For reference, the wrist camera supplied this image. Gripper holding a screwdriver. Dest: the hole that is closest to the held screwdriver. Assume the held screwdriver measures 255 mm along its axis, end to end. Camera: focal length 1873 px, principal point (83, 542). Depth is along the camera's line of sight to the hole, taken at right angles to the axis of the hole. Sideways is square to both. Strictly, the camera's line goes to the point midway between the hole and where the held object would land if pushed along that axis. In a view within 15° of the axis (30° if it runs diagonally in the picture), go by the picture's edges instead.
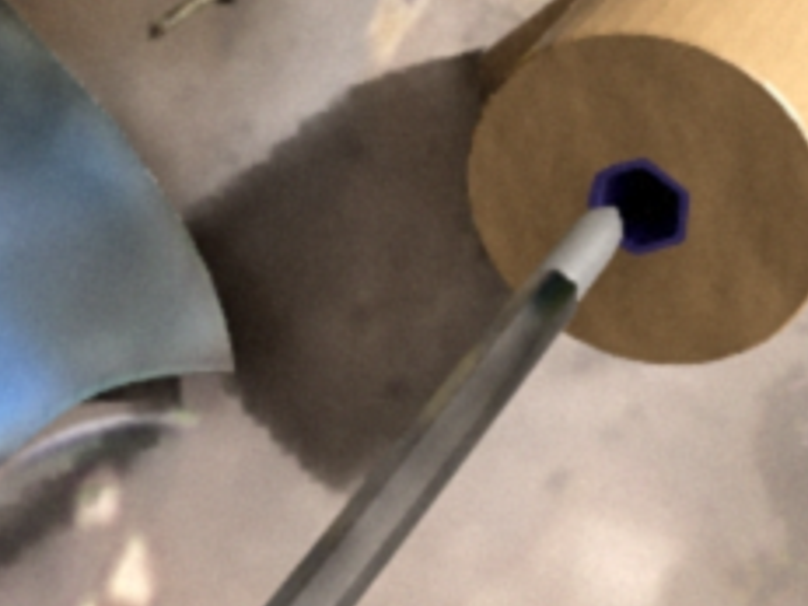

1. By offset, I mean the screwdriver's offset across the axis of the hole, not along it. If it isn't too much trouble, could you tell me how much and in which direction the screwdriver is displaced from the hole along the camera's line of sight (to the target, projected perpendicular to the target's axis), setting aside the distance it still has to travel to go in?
2.6 mm toward the camera
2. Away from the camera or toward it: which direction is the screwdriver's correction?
Away from the camera.
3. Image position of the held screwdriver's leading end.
(614, 211)
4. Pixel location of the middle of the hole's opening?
(639, 207)
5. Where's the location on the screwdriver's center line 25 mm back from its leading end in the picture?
(536, 311)
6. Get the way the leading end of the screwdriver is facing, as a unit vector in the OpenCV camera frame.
[0.54, -0.58, 0.61]
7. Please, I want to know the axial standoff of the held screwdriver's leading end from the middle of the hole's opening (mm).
7.5
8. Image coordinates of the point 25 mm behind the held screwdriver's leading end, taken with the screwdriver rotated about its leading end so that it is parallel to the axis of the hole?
(534, 313)
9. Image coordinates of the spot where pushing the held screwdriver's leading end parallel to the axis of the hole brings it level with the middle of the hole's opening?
(635, 183)
